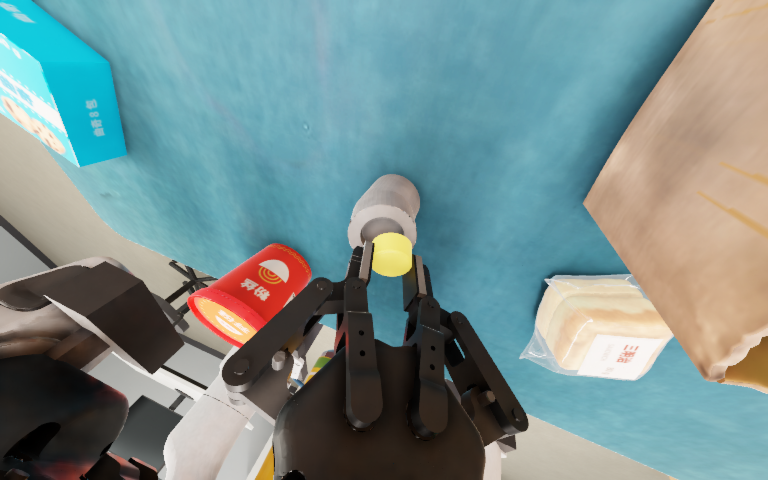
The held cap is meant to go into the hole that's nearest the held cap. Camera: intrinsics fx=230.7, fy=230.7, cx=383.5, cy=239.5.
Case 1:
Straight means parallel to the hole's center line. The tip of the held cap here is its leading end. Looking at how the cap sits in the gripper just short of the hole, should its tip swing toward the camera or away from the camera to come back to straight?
Its tip should swing 13° away from the camera.
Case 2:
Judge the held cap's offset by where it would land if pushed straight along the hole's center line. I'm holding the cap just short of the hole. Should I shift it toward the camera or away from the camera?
I should shift it away from the camera.
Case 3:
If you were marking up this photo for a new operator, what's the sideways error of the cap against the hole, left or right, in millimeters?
Right, 7 mm
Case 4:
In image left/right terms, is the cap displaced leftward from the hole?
No
